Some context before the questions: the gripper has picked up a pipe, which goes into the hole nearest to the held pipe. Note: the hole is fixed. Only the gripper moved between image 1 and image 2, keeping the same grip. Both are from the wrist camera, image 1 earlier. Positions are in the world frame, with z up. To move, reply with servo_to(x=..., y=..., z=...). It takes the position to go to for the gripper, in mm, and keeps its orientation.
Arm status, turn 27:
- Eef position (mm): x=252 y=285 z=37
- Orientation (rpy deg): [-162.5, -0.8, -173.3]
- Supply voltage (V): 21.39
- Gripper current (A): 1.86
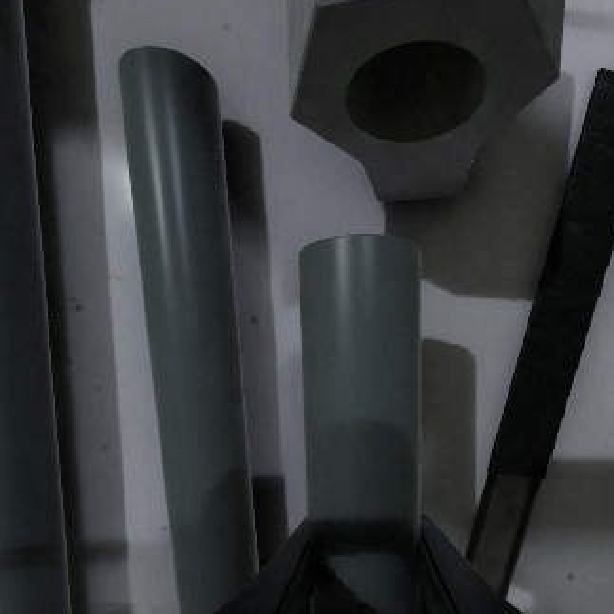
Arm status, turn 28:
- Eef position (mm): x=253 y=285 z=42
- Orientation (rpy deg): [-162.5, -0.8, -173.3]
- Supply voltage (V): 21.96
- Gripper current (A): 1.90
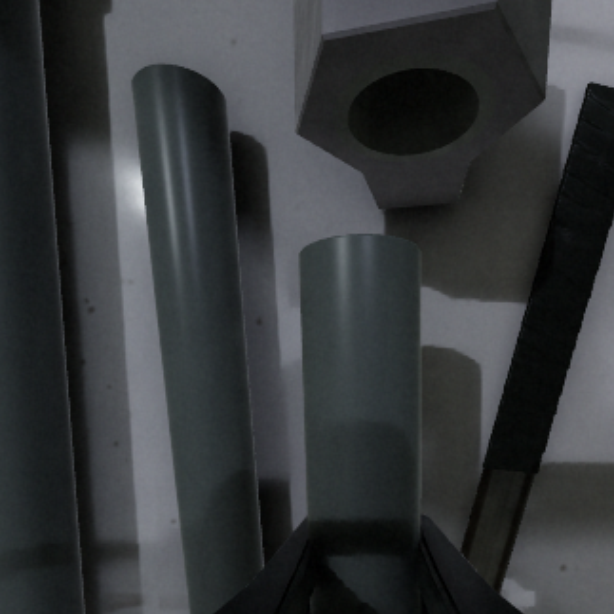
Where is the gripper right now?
x=253 y=285 z=42

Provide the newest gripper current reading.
1.90 A
